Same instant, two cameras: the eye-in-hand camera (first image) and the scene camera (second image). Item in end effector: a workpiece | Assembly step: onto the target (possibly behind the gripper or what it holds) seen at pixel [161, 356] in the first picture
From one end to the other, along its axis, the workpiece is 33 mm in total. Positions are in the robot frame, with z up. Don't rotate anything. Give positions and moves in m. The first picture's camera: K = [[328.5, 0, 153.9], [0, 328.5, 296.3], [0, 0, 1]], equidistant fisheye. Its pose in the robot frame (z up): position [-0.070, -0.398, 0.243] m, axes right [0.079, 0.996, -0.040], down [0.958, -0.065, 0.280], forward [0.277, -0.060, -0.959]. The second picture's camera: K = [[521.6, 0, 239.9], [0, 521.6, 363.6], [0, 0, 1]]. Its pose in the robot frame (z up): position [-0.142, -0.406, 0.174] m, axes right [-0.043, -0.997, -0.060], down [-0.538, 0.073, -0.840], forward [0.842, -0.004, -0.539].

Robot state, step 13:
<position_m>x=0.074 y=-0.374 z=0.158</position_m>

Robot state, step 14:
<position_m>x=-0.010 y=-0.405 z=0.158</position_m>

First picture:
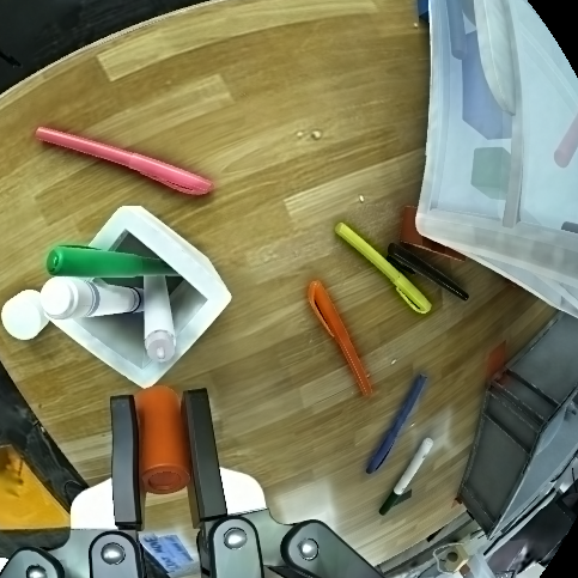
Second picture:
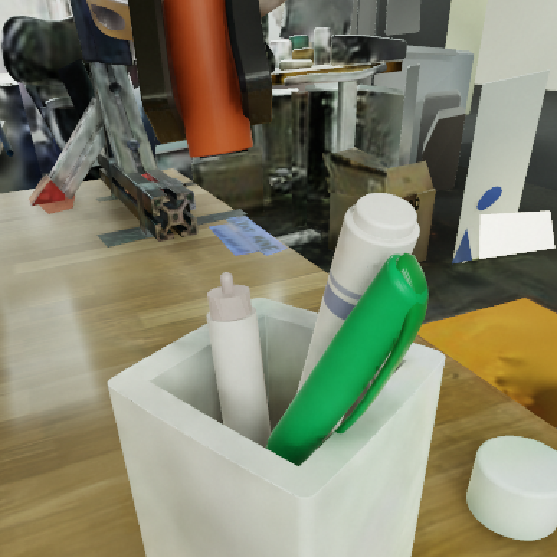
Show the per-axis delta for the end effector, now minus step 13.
x=-0.084 y=-0.031 z=0.000
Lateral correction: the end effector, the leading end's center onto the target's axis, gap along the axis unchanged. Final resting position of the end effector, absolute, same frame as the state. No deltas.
x=-0.012 y=-0.404 z=0.158
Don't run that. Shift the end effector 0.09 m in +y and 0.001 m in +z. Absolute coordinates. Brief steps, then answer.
Now at x=-0.010 y=-0.405 z=0.158
Move by x=0.000 y=0.090 z=0.001
x: -0.010 + 0.000 = -0.010
y: -0.405 + 0.090 = -0.315
z: 0.158 + 0.001 = 0.159
Final answer: x=-0.010 y=-0.315 z=0.159
